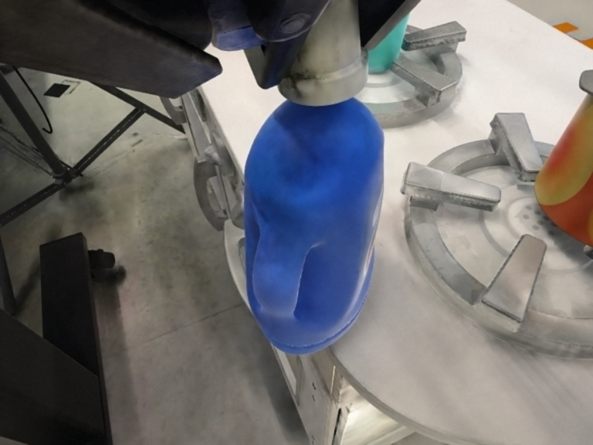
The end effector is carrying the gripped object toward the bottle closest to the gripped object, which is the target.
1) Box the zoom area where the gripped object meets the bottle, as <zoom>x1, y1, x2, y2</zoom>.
<zoom>230, 10, 390, 170</zoom>
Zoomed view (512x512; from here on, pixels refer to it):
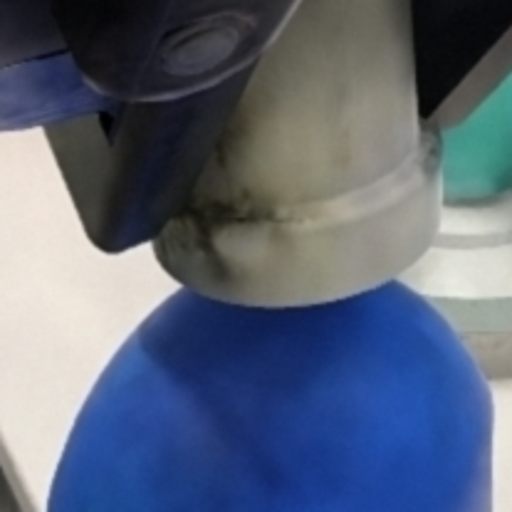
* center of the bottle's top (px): (269, 314)
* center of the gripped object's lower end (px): (295, 226)
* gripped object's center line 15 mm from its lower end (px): (282, 53)
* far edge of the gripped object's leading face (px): (295, 154)
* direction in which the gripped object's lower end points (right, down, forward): [0.12, 0.65, 0.75]
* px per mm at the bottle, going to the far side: 7.0
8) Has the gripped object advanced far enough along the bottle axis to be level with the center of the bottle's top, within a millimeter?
no
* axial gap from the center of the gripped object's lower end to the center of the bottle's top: 4.7 mm
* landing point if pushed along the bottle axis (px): (294, 273)
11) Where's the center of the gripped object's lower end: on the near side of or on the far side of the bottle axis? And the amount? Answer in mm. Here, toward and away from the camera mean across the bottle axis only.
far side, 6.2 mm
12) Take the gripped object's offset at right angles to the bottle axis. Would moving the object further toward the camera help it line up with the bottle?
Yes
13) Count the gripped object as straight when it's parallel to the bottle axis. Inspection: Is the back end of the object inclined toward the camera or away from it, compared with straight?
The back end is inclined 2° away from the camera.
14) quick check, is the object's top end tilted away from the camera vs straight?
yes
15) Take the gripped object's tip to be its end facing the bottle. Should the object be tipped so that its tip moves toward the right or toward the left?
Its tip should move toward the left.
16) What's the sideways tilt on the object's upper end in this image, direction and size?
Left, 5°
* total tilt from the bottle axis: 6 degrees
